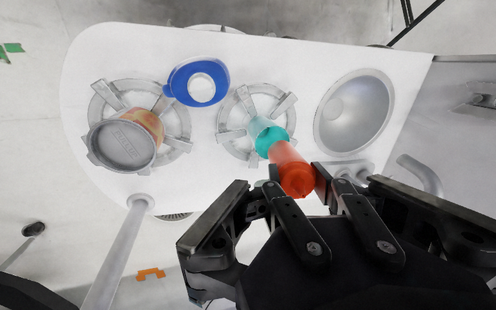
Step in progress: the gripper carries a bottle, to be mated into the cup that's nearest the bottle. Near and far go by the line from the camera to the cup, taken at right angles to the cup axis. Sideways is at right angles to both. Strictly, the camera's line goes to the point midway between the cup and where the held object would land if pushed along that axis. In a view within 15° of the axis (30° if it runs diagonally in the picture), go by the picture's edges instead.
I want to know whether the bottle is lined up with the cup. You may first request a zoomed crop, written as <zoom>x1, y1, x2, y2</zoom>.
<zoom>230, 100, 370, 240</zoom>
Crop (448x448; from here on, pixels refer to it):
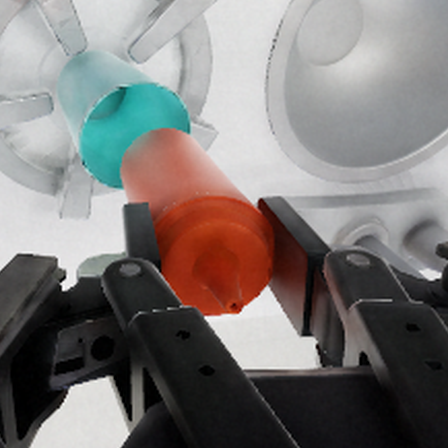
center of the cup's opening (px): (135, 138)
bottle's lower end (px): (163, 169)
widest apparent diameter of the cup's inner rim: 113 px
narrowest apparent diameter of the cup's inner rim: 96 px
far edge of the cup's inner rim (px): (165, 174)
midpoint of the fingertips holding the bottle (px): (200, 230)
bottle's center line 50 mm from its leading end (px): (186, 212)
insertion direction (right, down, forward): [-0.21, -0.45, 0.87]
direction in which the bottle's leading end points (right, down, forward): [0.02, -0.28, 0.96]
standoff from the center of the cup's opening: 7.6 mm
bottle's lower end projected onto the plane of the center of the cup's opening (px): (156, 161)
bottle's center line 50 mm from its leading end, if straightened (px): (219, 236)

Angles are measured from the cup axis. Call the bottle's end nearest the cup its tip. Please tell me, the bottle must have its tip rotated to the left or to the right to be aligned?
To the left.

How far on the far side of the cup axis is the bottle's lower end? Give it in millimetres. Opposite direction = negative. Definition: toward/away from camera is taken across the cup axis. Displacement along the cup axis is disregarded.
15.1

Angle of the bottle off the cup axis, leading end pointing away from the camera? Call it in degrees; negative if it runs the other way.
16.9

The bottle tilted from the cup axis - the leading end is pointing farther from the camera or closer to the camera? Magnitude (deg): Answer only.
farther, 16.9°
